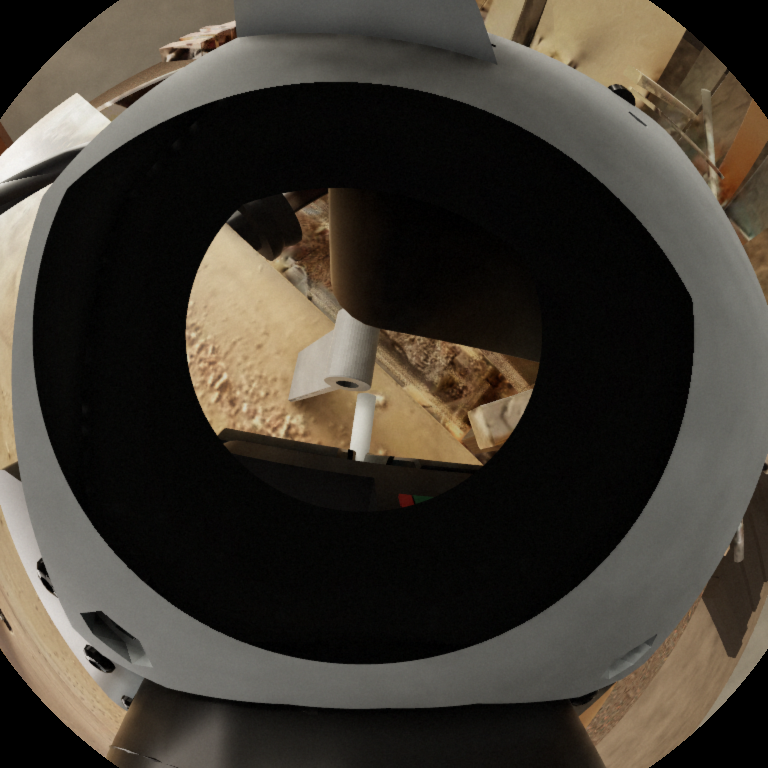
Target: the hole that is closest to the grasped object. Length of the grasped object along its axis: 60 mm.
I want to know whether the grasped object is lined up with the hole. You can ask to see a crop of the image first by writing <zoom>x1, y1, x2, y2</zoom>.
<zoom>310, 350, 430, 470</zoom>
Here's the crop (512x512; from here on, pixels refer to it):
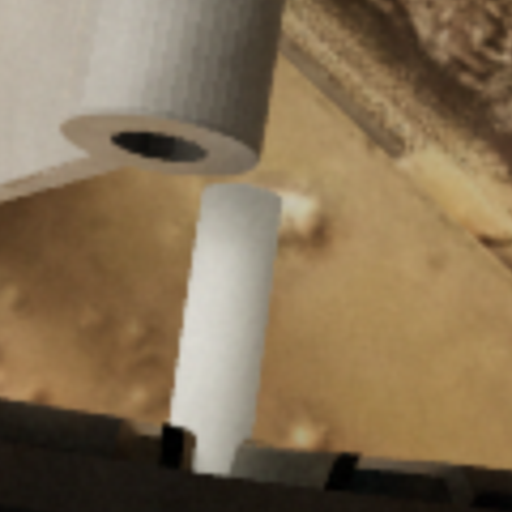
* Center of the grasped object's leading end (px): [242, 196]
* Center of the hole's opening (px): [159, 147]
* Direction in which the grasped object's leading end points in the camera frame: [0.12, -0.94, 0.33]
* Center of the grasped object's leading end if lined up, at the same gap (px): [154, 171]
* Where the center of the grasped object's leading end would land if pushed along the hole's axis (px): [246, 171]
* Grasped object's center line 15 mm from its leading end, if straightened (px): [219, 348]
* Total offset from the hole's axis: 0.009 m
